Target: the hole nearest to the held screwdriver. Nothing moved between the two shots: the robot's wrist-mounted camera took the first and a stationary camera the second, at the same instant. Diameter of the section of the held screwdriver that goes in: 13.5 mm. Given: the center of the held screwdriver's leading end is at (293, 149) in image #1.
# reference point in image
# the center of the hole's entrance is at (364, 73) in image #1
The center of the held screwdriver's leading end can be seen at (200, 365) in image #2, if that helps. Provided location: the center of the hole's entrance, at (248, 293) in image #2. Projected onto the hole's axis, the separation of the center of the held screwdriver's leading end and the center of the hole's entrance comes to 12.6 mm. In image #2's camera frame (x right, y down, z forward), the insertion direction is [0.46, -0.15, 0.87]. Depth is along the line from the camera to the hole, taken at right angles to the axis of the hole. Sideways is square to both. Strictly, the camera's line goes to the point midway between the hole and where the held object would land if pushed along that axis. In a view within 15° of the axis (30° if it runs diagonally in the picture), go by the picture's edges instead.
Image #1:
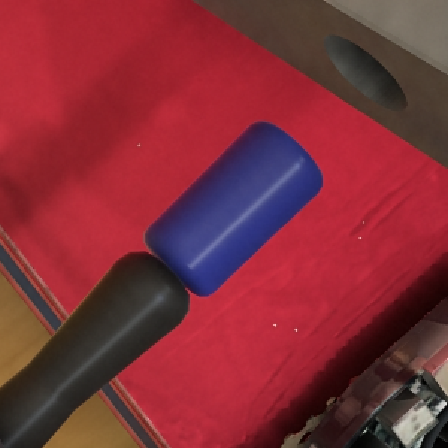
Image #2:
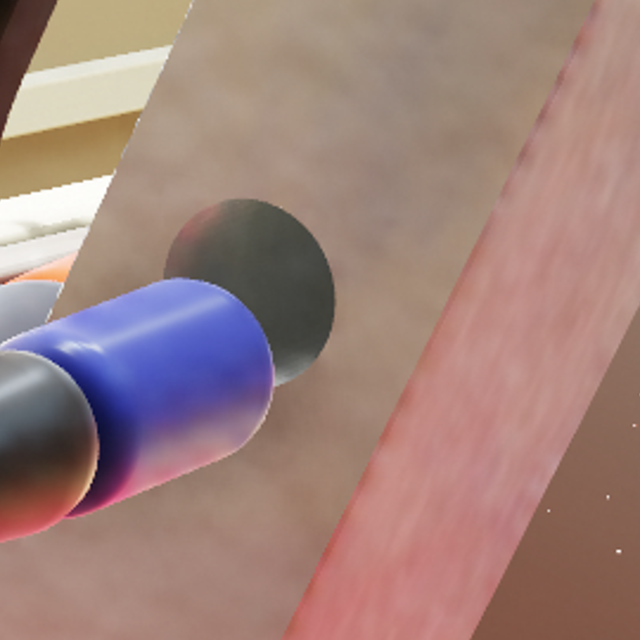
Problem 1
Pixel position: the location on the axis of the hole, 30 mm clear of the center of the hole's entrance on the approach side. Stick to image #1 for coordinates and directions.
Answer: (204, 237)
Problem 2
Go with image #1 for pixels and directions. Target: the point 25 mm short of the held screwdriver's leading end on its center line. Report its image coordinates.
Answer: (164, 277)
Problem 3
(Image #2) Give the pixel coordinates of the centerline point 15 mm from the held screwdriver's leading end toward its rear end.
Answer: (101, 405)
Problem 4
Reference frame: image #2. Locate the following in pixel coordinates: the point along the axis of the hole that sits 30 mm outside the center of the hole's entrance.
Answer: (58, 367)
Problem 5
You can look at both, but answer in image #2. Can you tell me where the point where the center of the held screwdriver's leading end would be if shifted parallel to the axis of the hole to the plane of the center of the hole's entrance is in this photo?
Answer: (276, 334)
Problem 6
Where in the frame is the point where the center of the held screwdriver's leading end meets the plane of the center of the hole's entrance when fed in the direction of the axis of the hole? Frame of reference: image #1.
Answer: (359, 81)
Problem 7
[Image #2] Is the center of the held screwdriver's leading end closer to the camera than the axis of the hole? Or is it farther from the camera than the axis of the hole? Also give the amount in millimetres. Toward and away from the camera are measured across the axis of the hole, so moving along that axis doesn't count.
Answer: 0.9 mm closer
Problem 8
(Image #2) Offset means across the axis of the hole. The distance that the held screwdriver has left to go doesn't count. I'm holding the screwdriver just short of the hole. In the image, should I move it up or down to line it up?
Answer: up
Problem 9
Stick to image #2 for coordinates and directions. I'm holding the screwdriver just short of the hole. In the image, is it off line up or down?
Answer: down
